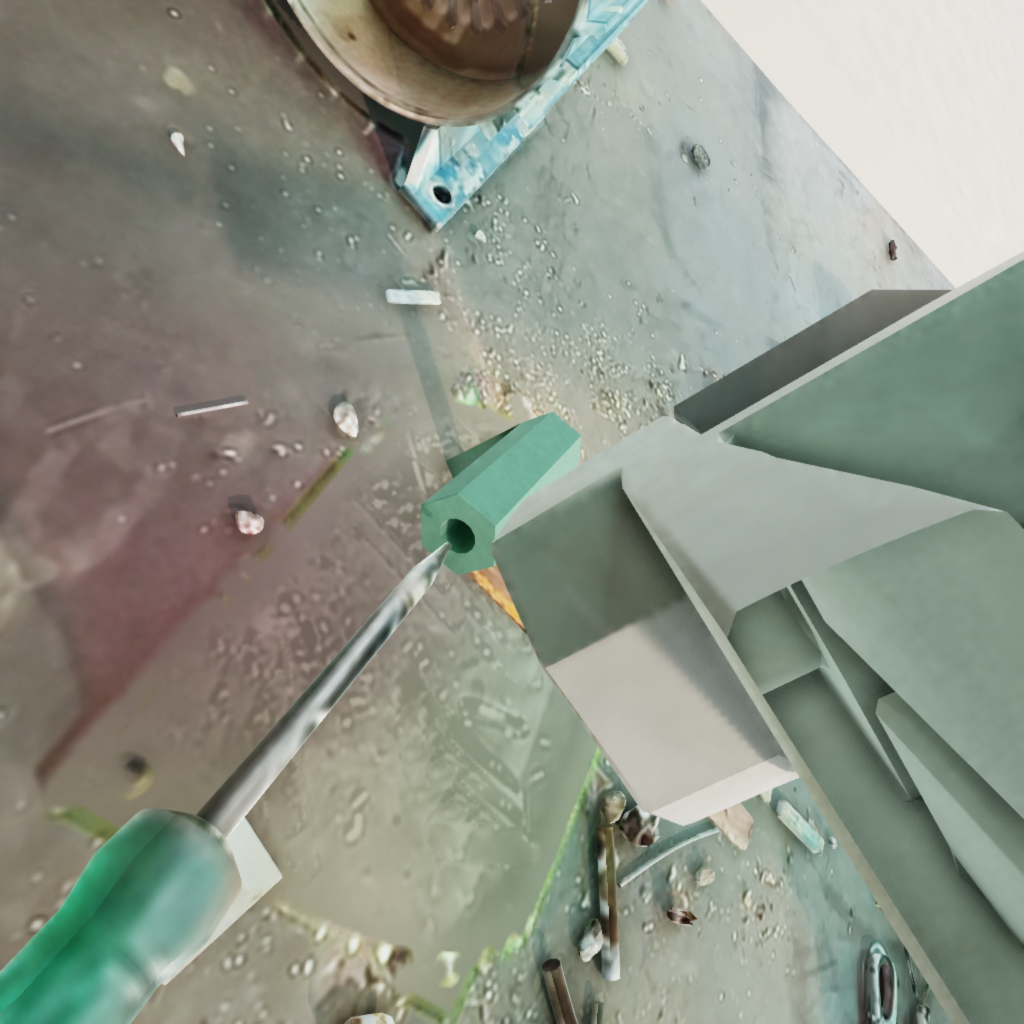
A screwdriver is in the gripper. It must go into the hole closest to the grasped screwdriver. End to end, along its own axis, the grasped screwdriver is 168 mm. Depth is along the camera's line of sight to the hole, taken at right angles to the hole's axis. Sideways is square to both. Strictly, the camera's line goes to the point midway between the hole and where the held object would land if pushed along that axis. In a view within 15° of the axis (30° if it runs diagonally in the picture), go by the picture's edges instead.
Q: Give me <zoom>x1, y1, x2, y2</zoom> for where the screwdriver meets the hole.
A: <zoom>370, 460, 520, 610</zoom>
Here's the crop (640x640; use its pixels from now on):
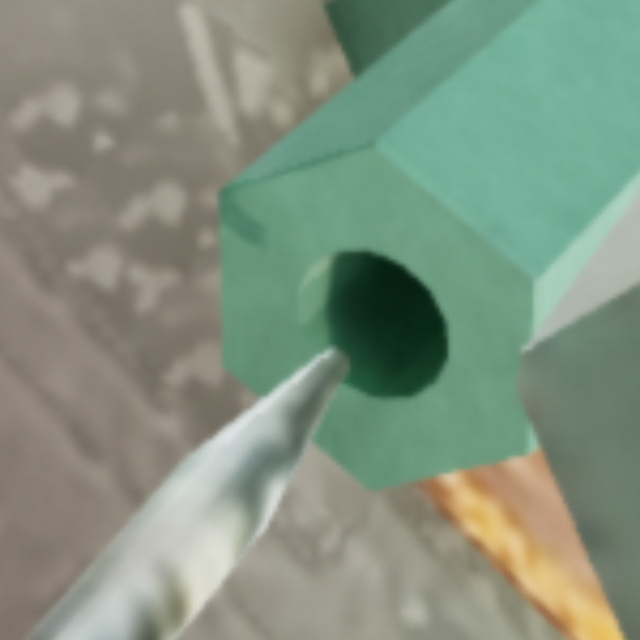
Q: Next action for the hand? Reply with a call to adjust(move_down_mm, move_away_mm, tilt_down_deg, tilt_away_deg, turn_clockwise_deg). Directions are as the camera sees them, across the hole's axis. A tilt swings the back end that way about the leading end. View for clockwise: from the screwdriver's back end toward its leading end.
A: adjust(0.0, -0.2, -4, 3, 0)
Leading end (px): (336, 361)
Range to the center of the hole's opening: 15.9 cm
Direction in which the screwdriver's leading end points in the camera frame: [0.33, -0.45, 0.83]
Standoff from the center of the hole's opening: 4 mm
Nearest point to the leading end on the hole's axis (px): (338, 358)
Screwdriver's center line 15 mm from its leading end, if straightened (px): (194, 499)
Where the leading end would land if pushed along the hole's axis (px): (370, 327)
